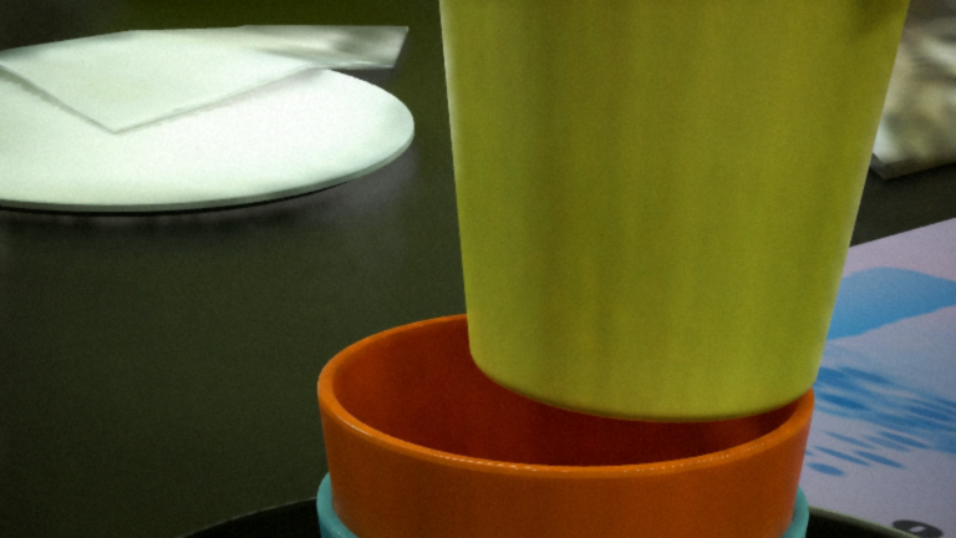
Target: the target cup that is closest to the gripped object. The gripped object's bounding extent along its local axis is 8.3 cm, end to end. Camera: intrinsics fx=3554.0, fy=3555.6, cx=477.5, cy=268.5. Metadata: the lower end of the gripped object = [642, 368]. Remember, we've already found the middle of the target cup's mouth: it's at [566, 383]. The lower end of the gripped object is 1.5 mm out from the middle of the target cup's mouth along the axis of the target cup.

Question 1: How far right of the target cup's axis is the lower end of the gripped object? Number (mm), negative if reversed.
12.0
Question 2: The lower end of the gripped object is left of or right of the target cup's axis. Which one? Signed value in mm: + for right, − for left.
12.0
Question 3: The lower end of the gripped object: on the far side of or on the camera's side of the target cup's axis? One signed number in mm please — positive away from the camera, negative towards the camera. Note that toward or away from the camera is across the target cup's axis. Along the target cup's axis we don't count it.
4.2
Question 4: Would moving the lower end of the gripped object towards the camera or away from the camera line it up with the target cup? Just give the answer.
Towards
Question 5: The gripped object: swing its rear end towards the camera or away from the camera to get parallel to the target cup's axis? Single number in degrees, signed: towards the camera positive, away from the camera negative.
0
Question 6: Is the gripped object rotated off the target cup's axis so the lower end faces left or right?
Left
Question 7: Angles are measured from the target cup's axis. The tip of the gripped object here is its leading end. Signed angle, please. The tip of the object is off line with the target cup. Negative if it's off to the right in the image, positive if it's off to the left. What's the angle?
2°
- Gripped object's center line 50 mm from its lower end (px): [666, 60]
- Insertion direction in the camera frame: [-0.02, 0.95, 0.30]
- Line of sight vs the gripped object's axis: 72 degrees
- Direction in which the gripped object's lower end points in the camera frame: [-0.06, 0.95, 0.29]
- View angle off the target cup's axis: 71 degrees
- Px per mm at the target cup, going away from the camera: 2.1
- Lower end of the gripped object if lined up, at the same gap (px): [566, 374]
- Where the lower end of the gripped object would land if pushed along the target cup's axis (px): [642, 377]
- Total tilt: 3 degrees
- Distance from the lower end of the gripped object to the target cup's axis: 12.7 mm
